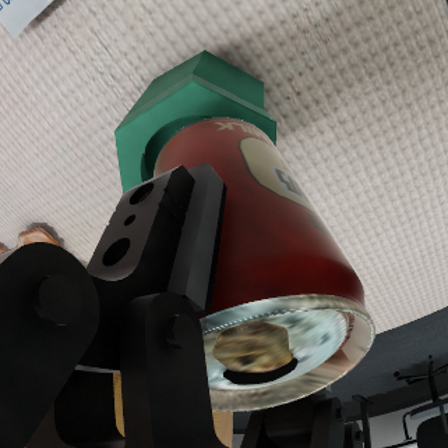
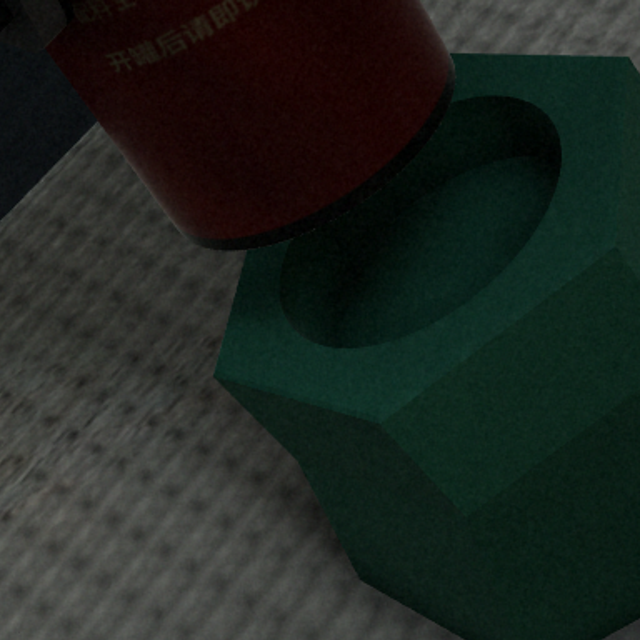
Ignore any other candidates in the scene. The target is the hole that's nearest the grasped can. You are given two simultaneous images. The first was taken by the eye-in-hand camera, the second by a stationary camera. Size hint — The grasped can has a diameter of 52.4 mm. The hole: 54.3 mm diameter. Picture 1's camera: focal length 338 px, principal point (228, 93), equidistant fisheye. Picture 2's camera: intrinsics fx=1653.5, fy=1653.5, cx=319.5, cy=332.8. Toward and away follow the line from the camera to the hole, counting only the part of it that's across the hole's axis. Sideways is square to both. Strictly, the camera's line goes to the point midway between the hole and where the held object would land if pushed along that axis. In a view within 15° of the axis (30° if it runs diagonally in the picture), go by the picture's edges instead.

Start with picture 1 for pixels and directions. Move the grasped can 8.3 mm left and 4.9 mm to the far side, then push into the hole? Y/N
No. Swing the grasped can's back end 6° to the near side, pivoting on its leading end. Then make that move, and push it straight in.
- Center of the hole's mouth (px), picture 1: (198, 171)
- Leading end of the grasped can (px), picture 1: (218, 175)
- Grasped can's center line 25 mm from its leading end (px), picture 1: (226, 211)
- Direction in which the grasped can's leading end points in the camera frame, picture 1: [-0.14, -0.27, 0.95]
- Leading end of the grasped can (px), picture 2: (311, 140)
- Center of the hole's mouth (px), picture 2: (414, 217)
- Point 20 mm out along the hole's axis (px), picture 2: (348, 134)
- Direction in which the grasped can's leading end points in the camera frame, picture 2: [0.48, 0.68, 0.56]
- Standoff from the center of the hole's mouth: 18.9 mm
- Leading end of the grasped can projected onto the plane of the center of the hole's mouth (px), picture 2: (374, 215)
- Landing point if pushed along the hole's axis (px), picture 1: (214, 159)
